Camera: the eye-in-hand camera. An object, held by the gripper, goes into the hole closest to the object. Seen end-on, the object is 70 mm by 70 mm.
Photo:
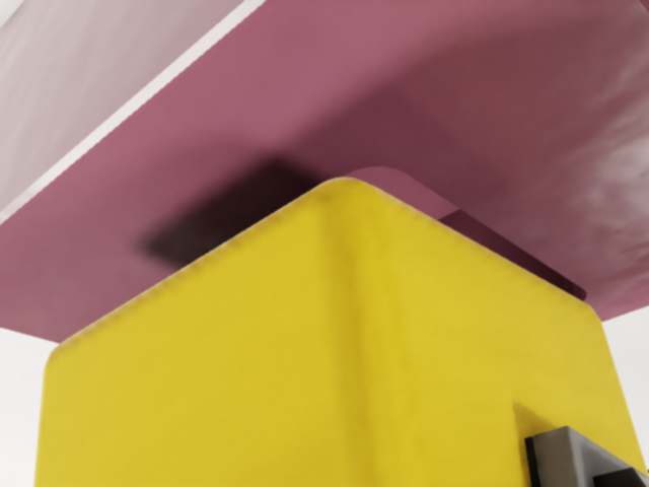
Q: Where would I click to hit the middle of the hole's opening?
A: [354, 309]
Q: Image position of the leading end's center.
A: [326, 318]
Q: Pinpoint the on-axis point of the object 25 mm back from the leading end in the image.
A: [343, 466]
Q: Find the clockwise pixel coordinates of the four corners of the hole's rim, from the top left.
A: [101, 320], [377, 155], [597, 298], [342, 394]
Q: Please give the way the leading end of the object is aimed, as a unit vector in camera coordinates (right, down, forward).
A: [-0.10, -0.87, 0.49]
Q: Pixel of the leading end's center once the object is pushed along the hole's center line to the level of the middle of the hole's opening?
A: [322, 257]
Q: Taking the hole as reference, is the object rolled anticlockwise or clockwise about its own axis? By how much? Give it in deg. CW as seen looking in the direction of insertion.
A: 0°
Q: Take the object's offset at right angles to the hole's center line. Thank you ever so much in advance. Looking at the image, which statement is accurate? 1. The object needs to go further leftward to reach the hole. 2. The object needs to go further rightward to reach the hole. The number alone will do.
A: 2
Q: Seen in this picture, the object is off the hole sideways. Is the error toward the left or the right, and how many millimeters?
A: Toward the left, 5 mm
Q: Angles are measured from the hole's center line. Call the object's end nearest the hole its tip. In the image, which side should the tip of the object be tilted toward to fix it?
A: Right
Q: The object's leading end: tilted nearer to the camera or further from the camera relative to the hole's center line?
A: nearer
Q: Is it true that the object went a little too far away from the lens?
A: No
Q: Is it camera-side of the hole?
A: Yes.
